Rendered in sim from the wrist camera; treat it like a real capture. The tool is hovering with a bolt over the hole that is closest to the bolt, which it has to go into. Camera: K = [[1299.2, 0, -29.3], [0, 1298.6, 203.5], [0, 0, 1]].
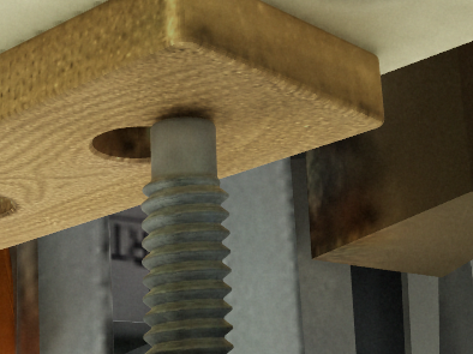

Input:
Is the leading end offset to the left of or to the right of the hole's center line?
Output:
right
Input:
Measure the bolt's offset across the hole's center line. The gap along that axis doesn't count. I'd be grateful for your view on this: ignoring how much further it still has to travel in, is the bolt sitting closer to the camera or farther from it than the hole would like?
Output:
closer
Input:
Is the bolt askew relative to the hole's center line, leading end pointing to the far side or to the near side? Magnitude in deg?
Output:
7° to the near side
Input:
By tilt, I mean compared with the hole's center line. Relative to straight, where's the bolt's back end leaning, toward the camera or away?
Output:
It's leaning away from the camera.
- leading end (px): [182, 123]
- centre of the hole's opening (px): [139, 145]
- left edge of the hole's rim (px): [91, 147]
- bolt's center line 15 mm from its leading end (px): [185, 236]
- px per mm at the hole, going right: 7.3
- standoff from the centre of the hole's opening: 0.07 cm
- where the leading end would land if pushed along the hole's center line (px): [182, 118]
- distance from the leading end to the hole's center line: 1.08 cm
